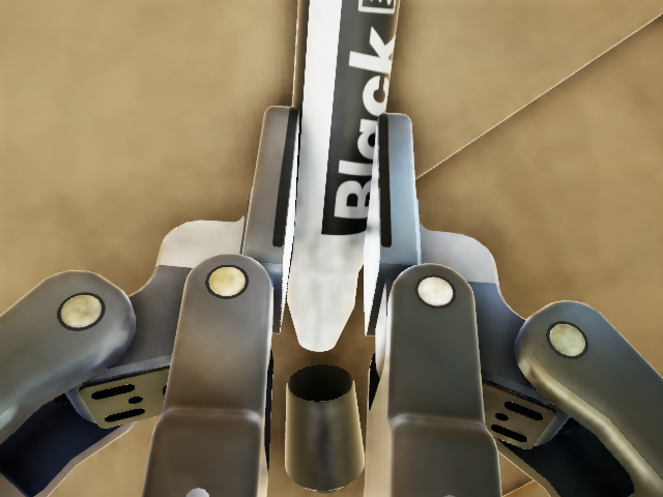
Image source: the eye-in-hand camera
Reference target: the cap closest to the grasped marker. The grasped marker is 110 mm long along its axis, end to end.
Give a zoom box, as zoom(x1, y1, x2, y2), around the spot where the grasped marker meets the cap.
zoom(190, 110, 560, 480)
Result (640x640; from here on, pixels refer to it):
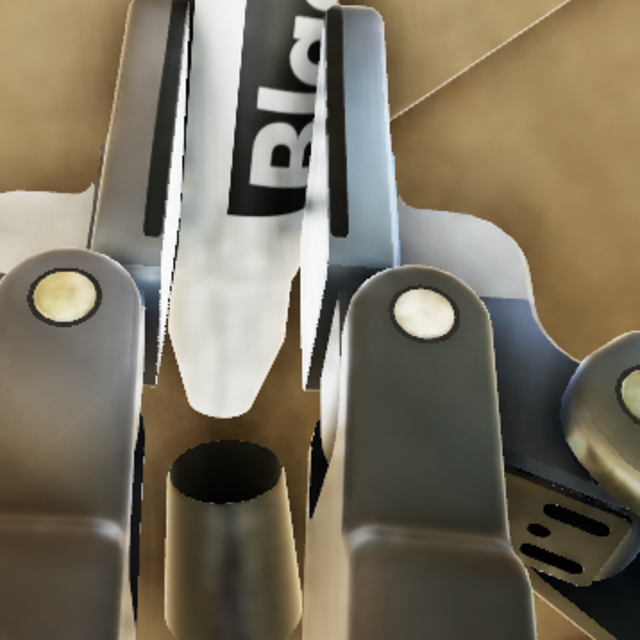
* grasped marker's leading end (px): (220, 400)
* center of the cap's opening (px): (225, 471)
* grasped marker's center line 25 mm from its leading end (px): (237, 217)
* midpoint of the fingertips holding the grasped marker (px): (250, 69)
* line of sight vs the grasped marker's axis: 59 degrees
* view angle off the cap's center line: 56 degrees
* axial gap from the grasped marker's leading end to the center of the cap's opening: 10.9 mm
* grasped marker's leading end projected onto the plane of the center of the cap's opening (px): (224, 473)
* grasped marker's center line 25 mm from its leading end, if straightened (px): (209, 216)
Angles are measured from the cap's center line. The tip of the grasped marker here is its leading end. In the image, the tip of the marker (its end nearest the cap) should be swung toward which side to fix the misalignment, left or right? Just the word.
right
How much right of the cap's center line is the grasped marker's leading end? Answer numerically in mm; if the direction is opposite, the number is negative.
-0.2
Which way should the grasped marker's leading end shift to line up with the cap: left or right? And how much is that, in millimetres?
right, 0.2 mm
